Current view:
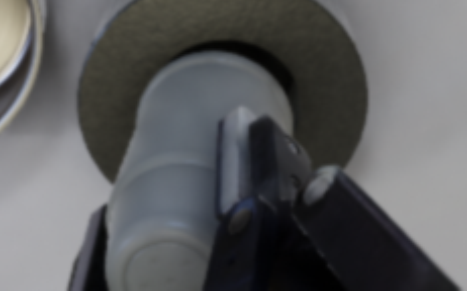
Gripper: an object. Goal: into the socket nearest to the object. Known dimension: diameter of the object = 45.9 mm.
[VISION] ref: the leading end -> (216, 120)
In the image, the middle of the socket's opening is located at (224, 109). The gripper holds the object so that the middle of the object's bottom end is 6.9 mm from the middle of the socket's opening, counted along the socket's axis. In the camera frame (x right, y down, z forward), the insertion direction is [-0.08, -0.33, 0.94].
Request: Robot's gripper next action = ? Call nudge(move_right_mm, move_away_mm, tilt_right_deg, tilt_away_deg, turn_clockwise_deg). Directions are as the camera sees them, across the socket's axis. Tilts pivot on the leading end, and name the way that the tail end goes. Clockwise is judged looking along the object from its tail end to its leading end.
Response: nudge(2.5, -0.1, 6, 3, 0)
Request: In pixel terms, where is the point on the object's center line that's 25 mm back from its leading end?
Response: (203, 164)
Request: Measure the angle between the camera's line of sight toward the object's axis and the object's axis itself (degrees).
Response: 28
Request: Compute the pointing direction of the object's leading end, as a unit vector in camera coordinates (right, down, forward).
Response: [0.03, -0.27, 0.96]
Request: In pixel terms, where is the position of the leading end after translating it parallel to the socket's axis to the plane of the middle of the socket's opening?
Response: (216, 109)
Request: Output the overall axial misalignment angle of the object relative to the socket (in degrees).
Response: 7
